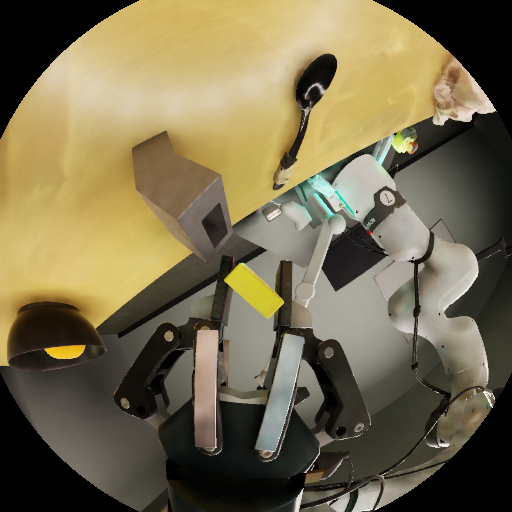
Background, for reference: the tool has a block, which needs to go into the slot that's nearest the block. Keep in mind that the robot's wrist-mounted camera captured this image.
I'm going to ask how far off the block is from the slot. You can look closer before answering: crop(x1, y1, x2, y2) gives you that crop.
crop(140, 160, 320, 340)
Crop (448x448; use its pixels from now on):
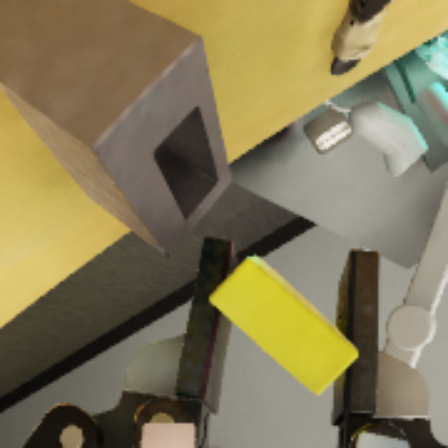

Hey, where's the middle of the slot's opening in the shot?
[191, 169]

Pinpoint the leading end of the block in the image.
[235, 272]

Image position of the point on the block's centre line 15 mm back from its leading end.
[285, 319]

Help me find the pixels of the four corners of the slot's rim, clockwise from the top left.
[198, 102], [219, 180], [185, 221], [152, 153]

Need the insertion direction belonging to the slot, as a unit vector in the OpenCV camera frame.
[-0.82, -0.54, 0.19]

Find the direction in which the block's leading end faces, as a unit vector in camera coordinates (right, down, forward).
[-0.73, -0.68, 0.05]

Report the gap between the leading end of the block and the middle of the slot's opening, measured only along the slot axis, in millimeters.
21.1

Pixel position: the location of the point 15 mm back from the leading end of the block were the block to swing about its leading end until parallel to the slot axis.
[291, 311]

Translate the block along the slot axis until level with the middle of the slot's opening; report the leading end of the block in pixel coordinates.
[163, 221]

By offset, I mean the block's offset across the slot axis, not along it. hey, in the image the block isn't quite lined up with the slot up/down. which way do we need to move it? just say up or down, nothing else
up

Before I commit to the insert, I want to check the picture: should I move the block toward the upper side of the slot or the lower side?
Move it toward the upper side in the picture.

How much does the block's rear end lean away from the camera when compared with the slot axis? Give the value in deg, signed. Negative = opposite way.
8

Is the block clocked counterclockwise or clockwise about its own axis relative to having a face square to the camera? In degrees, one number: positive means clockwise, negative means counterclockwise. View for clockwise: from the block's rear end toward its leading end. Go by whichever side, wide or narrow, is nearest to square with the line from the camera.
-5

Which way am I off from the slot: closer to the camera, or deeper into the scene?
Deeper into the scene.

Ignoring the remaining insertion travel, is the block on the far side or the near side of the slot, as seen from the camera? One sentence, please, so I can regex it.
It is on the far side.

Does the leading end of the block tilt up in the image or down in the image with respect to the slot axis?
Up

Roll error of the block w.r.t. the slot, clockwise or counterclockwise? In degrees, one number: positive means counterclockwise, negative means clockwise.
14
